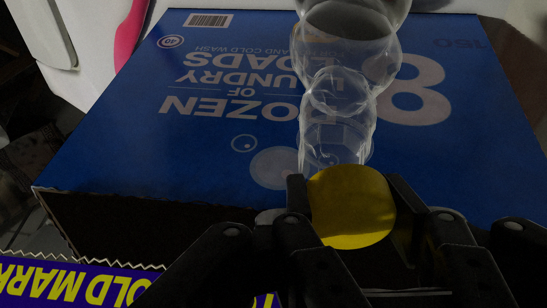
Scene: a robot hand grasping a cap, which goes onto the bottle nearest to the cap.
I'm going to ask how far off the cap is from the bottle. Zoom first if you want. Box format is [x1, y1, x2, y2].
[250, 90, 450, 290]
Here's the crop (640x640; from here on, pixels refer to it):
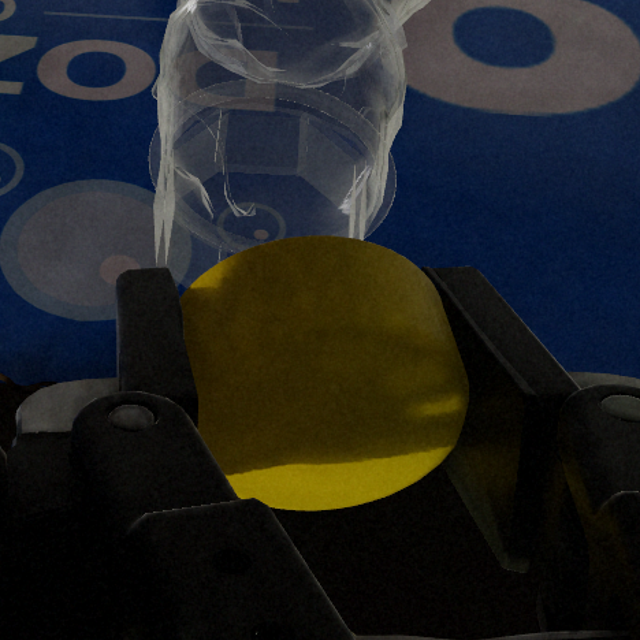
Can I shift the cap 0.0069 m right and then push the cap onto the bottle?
No. That move goes the wrong way. Swing the cap's rear end 11 degrees left and 3 degrees to the far side, pivoting on its leading end. Shift the cap 0.0069 m left. Then guide it straight on.
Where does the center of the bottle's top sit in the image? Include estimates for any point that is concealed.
(257,243)
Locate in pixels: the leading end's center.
(303,335)
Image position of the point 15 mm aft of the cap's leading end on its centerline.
(324,427)
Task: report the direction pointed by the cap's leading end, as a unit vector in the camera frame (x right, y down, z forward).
[-0.03, -0.65, 0.76]
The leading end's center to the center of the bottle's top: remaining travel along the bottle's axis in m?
0.0168 m
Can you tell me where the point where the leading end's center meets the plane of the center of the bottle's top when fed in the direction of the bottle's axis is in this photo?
(308,241)
